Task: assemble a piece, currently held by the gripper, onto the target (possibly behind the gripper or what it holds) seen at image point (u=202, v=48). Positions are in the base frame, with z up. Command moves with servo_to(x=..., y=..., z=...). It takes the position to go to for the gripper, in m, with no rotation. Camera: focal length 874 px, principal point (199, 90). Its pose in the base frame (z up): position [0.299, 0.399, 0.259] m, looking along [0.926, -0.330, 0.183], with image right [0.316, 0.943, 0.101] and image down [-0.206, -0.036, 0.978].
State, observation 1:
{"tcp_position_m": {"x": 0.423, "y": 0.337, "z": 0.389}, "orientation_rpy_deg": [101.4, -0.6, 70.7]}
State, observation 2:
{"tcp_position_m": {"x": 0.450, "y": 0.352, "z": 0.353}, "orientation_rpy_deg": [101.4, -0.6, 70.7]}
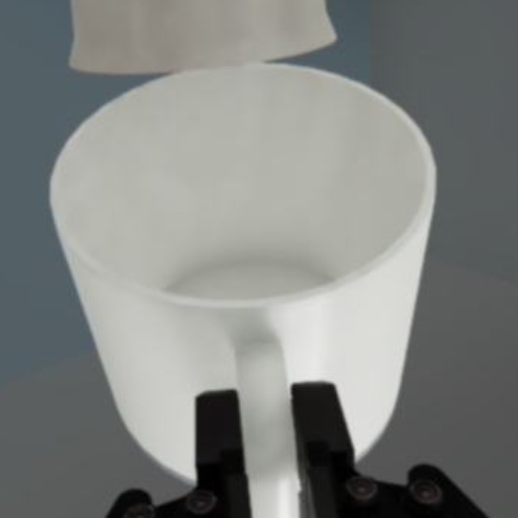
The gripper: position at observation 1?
{"x": 0.423, "y": 0.337, "z": 0.389}
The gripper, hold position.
servo_to(x=0.450, y=0.352, z=0.353)
